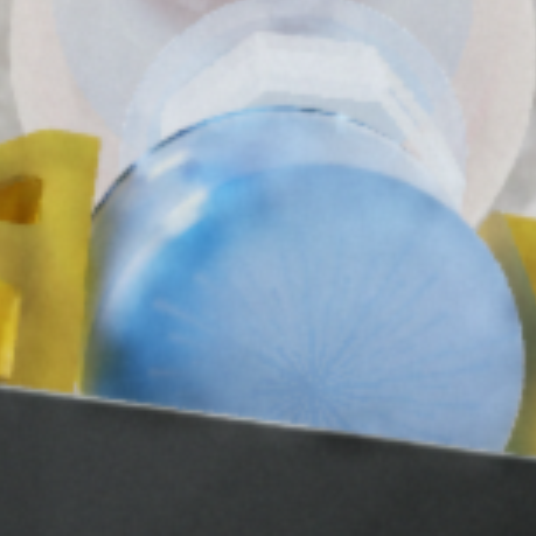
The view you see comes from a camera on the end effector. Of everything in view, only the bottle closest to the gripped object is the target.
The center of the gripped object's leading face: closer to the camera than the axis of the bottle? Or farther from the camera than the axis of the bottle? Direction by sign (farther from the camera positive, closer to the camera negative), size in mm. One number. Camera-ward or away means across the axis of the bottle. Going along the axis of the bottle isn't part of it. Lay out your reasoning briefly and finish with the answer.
Leading end at [272, 303], bottle at [305, 228]
Gap along the axis ≈ 6.0 mm
Pushed straight on, it lands at [270, 277]
Its miss has a component of 43.9 px farther from the camera
Scale that way ≈ 11.53 px/mm
Offset = 43.9 / 11.53 = 3.8 mm
Answer: 3.8
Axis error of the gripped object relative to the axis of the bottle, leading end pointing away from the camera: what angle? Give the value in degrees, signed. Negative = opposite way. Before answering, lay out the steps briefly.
If it were straight, the gripped object would be seen about 21° from end-on
It's seen about 20° from end-on
Its back end leans 21 - 20 = 1° closer to the camera, so its leading end points farther from the camera
Answer: 1
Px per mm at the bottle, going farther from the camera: 11.6
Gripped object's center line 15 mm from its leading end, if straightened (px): [279, 379]
